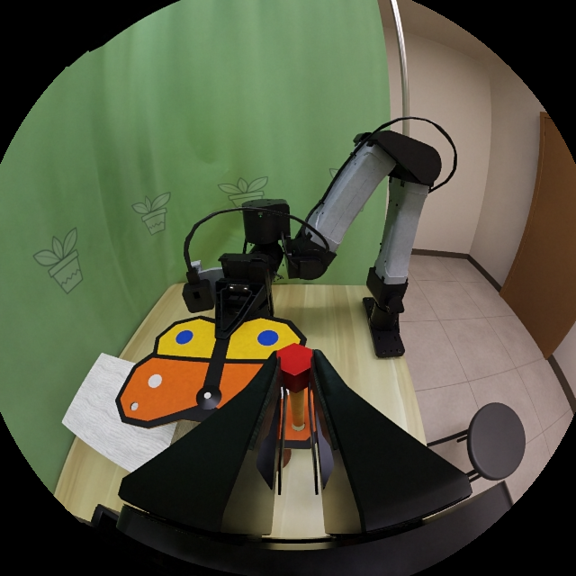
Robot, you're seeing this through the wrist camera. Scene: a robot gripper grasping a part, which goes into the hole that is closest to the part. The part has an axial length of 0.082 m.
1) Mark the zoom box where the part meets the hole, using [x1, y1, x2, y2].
[250, 380, 350, 480]
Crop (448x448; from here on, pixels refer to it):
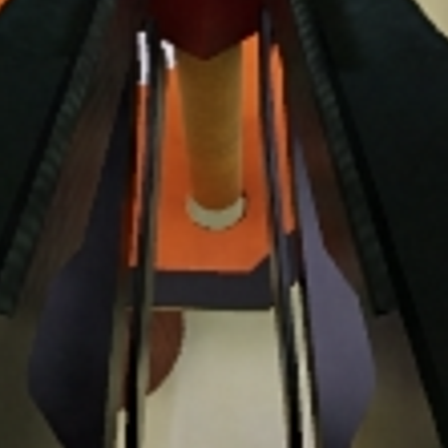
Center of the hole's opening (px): x=216, y=203
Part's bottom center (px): x=216, y=191
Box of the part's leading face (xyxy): [191, 169, 241, 214]
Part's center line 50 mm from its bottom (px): x=208, y=57
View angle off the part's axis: 19°
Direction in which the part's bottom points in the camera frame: [0.06, 0.81, 0.58]
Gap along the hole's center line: 11.4 mm
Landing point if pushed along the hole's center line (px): x=217, y=212
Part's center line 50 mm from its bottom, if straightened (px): x=214, y=58
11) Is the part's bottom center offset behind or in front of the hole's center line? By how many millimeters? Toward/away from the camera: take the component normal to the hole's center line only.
In front, 1.6 mm
